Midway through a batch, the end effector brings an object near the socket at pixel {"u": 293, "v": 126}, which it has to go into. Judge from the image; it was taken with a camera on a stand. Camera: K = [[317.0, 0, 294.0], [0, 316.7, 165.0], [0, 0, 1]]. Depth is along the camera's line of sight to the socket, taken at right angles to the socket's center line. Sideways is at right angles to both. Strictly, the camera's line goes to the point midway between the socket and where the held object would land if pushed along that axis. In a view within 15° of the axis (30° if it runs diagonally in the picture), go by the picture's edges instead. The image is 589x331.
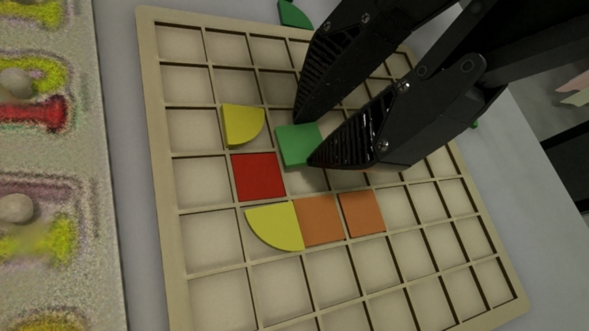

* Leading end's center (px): x=300, y=146
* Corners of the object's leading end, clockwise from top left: x=273, y=131, x=314, y=125, x=327, y=162, x=284, y=169
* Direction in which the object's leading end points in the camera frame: [-0.17, 0.47, 0.86]
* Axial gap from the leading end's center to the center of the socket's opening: 4.6 mm
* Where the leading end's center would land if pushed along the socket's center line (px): x=297, y=149
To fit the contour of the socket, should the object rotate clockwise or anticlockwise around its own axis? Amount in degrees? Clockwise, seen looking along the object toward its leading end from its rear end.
0°
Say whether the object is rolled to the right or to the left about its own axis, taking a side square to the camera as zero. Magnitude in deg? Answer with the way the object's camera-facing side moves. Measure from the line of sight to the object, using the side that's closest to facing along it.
Right, 33°
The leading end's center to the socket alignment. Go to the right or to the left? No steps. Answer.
Left
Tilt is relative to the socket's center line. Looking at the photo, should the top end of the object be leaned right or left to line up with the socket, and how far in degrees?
Right, 12°
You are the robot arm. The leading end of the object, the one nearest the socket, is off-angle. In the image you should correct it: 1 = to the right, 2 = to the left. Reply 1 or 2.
2
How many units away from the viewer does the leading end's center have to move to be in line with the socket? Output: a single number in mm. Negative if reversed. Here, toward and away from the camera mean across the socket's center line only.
11.9
